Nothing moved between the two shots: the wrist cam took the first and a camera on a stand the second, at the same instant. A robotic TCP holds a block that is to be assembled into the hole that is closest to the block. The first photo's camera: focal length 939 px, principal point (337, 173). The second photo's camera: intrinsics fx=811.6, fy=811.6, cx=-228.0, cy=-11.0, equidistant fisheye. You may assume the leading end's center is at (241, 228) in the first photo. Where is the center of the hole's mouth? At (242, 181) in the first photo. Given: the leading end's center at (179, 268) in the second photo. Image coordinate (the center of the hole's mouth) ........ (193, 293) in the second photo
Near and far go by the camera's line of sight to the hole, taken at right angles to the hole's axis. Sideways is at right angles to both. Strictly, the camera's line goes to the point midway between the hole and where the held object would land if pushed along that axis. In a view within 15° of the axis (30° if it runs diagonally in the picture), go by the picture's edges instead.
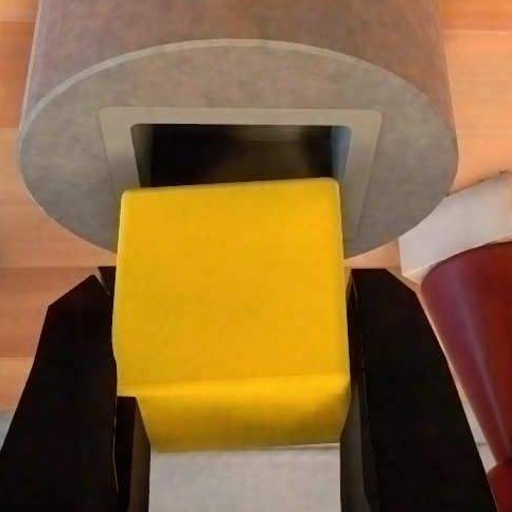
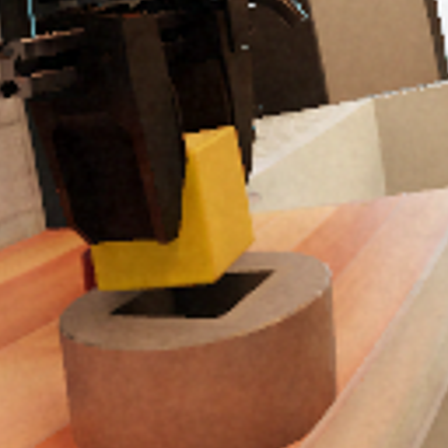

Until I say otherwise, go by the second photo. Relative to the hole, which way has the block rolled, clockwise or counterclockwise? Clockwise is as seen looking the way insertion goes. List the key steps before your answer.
Across its leading end, its midline runs from (124, 273) to (237, 262)
Matched to the hole, that would run from (128, 270) to (234, 264)
So it's rolled about 7° counterclockwise
=> Counterclockwise
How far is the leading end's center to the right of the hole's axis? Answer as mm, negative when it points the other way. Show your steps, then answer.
Leading end at (179, 268), hole at (193, 293)
Gap along the axis ≈ 6.3 mm
Pushed straight in, it lands at (182, 293)
Its miss has a component of 10.8 px left
Scale that way ≈ 4.25 px/mm
Offset = 10.8 / 4.25 = 2.5 mm
=> -2.5
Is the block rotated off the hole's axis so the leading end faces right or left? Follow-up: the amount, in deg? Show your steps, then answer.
Leading end at (179, 268)
10 mm back along its center line: (172, 227)
If it were straight, that would be at (173, 227)
The difference has a component of 1.1 px left
At about 4.28 px/mm, that's 1.1 / 4.28 = 0.3 mm
Its tail end leans asin(0.3 / 10) = 2° that way, so its leading end points right
=> Right, 2°
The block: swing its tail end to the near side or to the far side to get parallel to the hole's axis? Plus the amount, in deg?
Near side, 1°
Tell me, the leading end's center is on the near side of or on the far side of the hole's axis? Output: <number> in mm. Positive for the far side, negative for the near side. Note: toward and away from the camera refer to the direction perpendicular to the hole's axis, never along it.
1.6
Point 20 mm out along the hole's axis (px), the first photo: (241, 305)
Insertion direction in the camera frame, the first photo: [-0.05, -0.85, 0.52]
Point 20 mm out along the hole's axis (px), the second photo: (182, 210)
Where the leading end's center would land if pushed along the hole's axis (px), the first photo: (242, 191)
